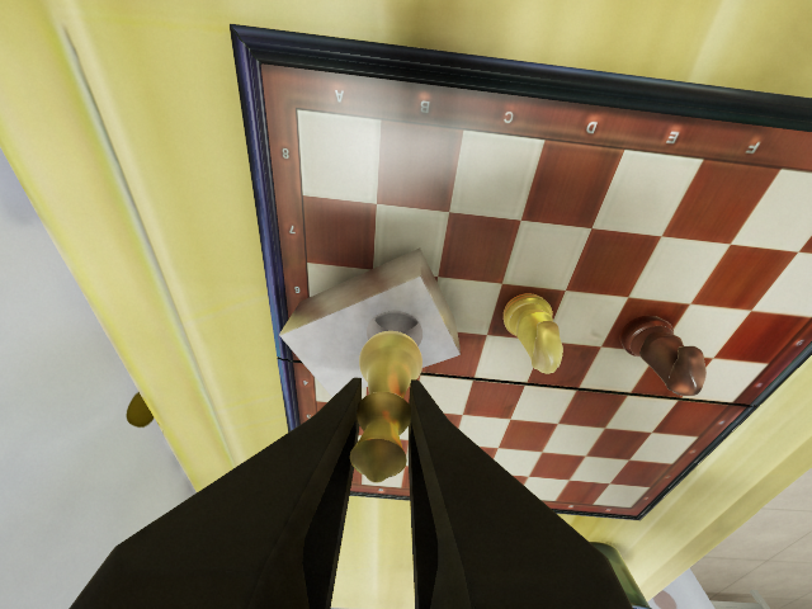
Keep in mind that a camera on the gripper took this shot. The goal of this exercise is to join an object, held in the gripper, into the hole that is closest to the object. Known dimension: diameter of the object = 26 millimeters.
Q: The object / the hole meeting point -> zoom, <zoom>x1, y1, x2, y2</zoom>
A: <zoom>250, 220, 560, 530</zoom>
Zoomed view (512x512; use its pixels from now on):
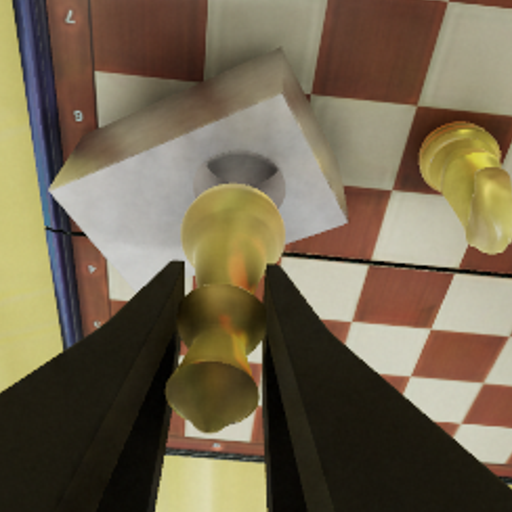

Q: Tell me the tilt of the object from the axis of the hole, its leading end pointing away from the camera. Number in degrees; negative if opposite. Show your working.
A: Leading end at (234, 223)
50 mm back along its center line: (212, 391)
If it were straight, that would be at (214, 411)
The difference has a component of 17.7 px towards the camera
At about 3.43 px/mm, that's 17.7 / 3.43 = 5.2 mm
Its rear end leans asin(5.2 / 50) = 6° that way, so its leading end points away from the camera
So: 6

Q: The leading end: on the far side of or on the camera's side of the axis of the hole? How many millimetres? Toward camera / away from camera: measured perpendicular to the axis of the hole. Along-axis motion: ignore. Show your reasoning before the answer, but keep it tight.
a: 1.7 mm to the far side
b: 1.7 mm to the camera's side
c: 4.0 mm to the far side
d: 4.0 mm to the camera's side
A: Leading end at (234, 223), hole at (239, 189)
Gap along the axis ≈ 17.2 mm
Pushed straight in, it lands at (238, 184)
Its miss has a component of 4.9 px towards the camera
Scale that way ≈ 2.81 px/mm
Offset = 4.9 / 2.81 = 1.7 mm
So: b
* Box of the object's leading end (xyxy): [186, 182, 282, 261]
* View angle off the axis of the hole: 37°
